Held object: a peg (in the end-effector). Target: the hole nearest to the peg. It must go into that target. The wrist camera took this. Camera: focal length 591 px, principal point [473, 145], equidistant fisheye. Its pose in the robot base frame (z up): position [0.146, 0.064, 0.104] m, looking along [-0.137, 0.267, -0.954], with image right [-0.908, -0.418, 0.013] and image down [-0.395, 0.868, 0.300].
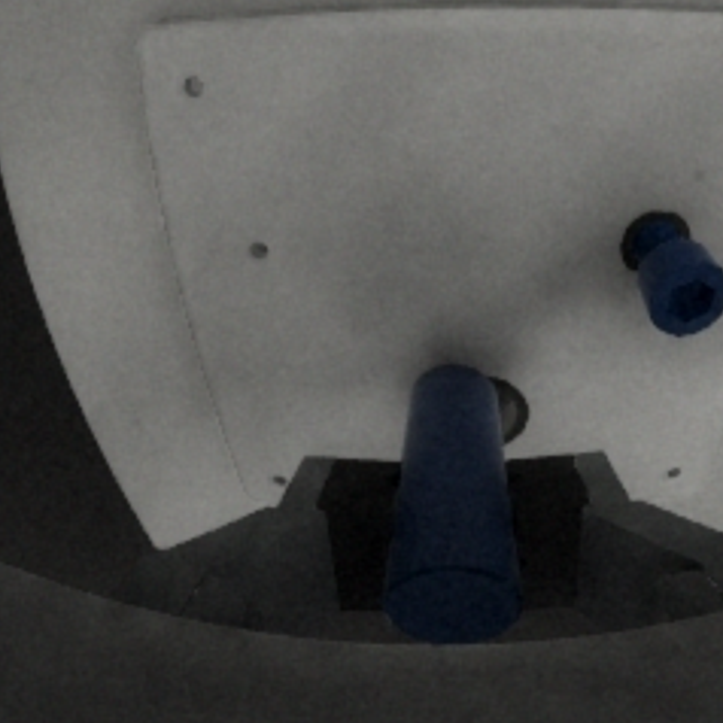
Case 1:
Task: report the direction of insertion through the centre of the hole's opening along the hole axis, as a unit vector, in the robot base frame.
[0.00, 0.00, -1.00]
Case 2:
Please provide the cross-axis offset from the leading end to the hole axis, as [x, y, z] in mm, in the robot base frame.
[-7.0, 5.8, 0.0]
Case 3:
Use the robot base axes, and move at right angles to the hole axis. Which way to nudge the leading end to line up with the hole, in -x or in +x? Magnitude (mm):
-x, 7.0 mm
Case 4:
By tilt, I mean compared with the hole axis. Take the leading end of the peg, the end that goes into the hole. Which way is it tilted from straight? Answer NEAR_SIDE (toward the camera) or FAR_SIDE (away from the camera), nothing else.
FAR_SIDE
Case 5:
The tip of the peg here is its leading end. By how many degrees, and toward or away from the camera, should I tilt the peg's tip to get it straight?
11 degrees, toward the camera.
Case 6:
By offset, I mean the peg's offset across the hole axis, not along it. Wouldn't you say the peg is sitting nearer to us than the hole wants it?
Yes
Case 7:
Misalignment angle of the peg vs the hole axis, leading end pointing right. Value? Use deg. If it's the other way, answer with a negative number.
-1
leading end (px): [453, 400]
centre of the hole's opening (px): [474, 416]
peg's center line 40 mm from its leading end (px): [453, 554]
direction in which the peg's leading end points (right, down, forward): [-0.03, -0.12, 0.99]
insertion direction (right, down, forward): [-0.01, -0.30, 0.95]
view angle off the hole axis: 44 degrees
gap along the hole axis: 4.1 mm
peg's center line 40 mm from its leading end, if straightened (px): [449, 586]
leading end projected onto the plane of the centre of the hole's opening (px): [453, 385]
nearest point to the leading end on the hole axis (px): [474, 430]
